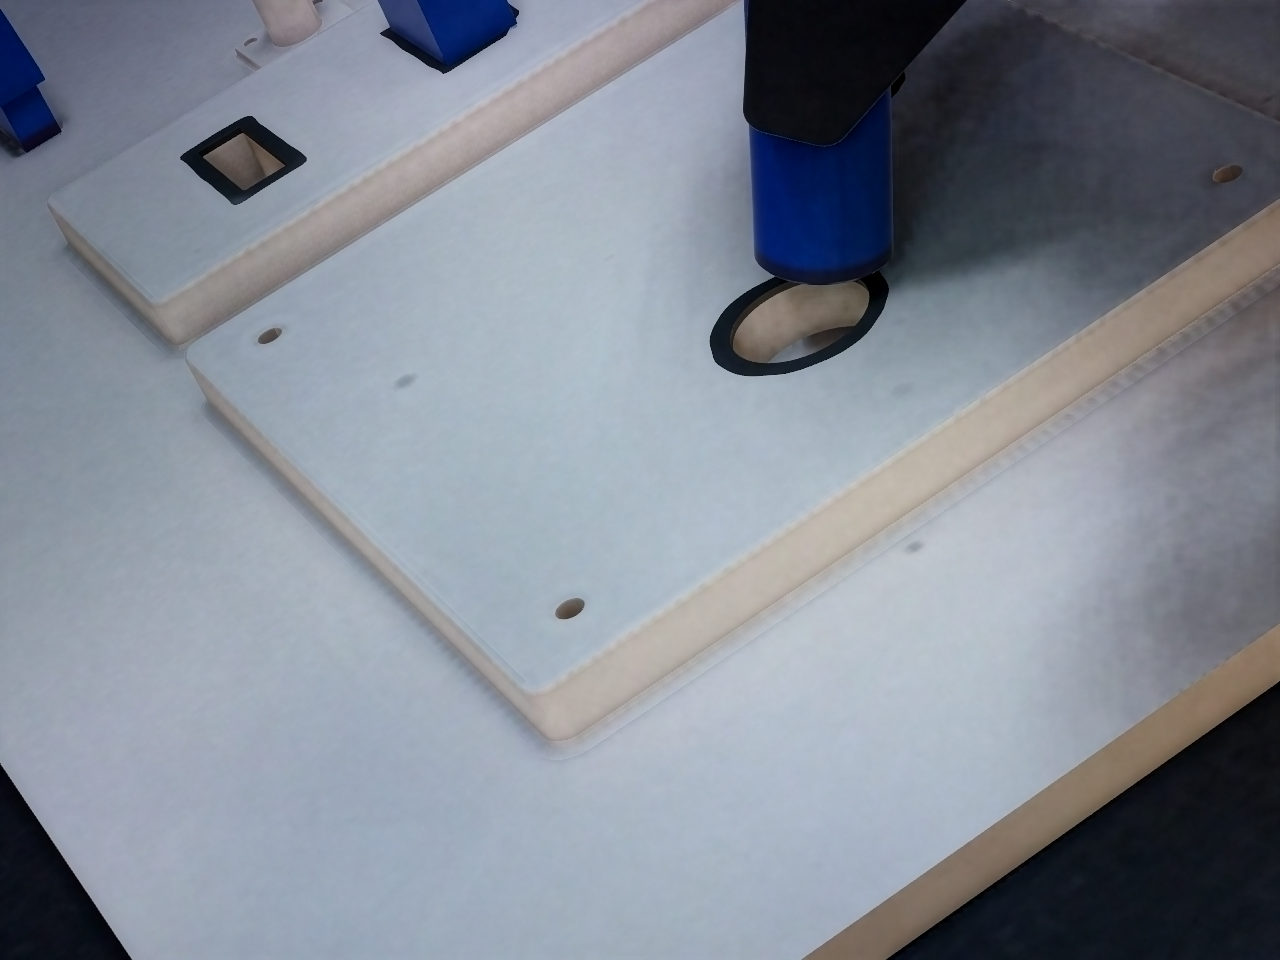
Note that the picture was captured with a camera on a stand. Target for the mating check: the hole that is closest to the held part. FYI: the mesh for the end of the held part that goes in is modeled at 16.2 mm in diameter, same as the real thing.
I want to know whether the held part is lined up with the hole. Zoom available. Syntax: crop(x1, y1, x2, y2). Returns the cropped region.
crop(650, 0, 1030, 380)
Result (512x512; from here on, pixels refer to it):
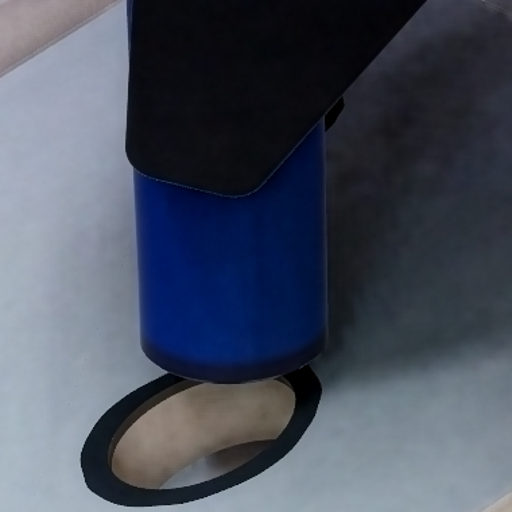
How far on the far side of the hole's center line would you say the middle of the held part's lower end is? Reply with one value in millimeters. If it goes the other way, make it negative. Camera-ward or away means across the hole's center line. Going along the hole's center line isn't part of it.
3.6
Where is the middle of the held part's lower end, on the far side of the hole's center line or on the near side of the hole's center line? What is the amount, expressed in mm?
Far side, 3.6 mm
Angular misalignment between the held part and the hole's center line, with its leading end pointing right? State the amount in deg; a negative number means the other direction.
-18
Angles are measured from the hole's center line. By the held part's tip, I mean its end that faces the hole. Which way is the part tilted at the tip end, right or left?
Left
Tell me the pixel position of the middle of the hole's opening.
[201, 427]
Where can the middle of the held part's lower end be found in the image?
[234, 342]
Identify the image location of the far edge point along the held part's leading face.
[215, 299]
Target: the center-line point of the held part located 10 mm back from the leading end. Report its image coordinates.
[230, 237]
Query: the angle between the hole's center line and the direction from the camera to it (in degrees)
59°
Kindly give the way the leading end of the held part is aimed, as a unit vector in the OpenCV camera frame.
[0.06, 0.85, 0.53]
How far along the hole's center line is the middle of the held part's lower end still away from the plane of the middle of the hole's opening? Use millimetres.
4.5 mm
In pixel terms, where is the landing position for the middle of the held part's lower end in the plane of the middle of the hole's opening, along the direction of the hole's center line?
[251, 383]
